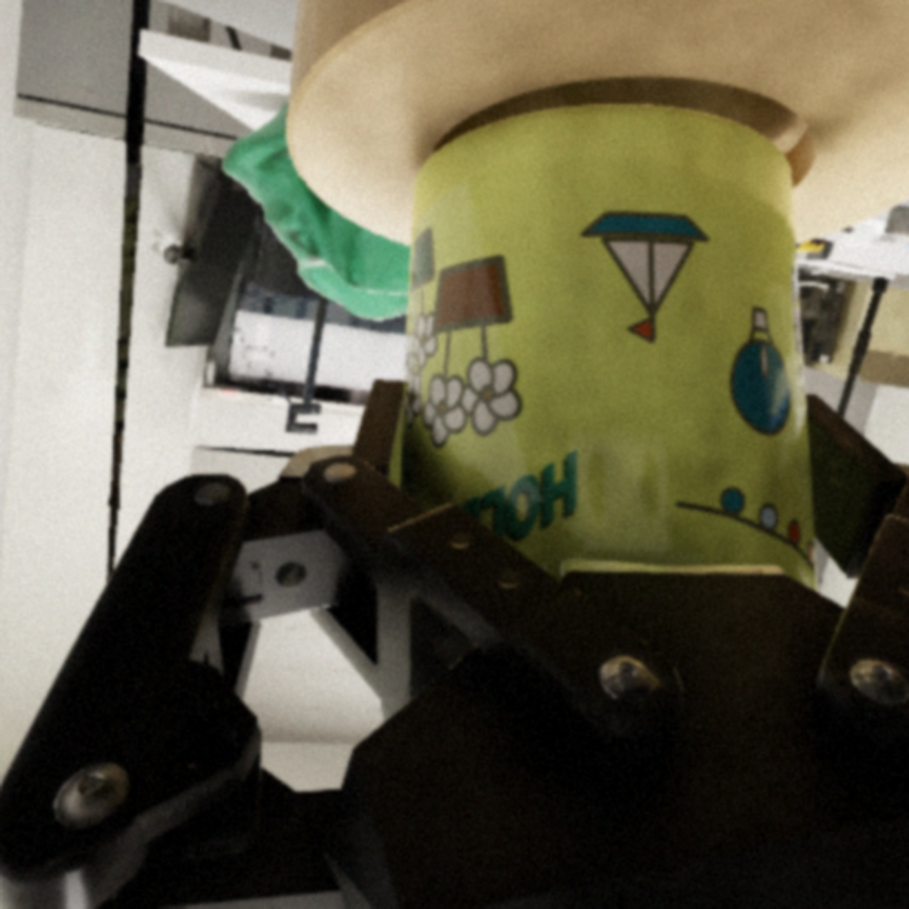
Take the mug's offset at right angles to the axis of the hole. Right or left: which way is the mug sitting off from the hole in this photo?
left
